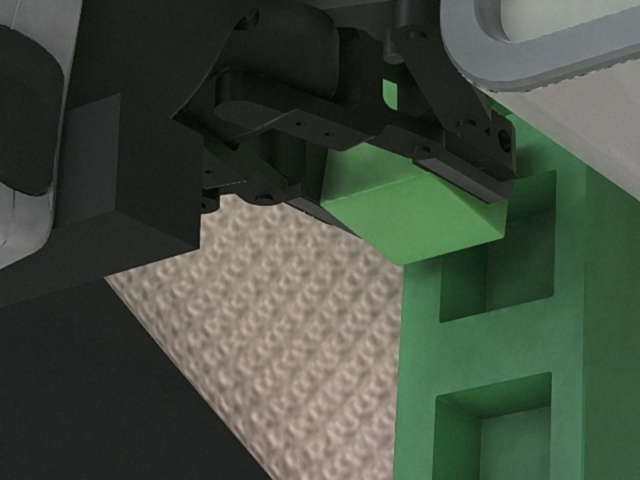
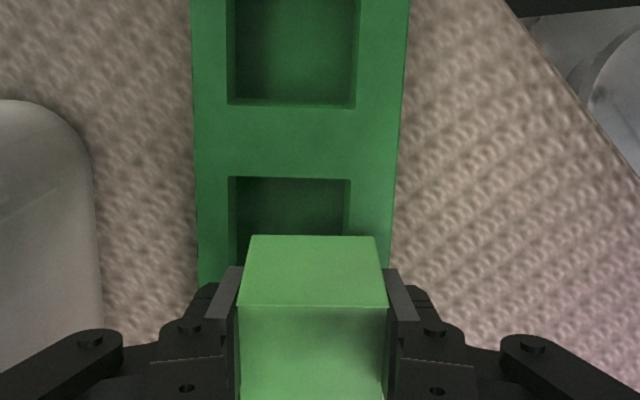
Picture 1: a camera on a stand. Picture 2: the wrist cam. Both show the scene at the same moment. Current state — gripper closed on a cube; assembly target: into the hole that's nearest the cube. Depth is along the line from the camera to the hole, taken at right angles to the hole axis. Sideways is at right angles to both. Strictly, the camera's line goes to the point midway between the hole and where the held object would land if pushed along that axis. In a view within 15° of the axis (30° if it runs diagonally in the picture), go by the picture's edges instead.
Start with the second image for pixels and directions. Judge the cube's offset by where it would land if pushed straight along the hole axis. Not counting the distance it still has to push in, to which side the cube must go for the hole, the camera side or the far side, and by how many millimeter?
To the camera side, 13.1 mm.

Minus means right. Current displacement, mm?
-7.7 mm

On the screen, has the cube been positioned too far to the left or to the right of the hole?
It has been positioned too far to the right.

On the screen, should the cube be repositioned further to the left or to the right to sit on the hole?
It should be repositioned further to the left.

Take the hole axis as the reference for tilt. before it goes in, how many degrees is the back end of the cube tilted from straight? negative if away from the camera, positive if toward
-7°

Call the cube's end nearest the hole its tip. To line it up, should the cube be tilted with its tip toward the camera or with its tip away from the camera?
Tilt it 7° with its tip away from the camera.
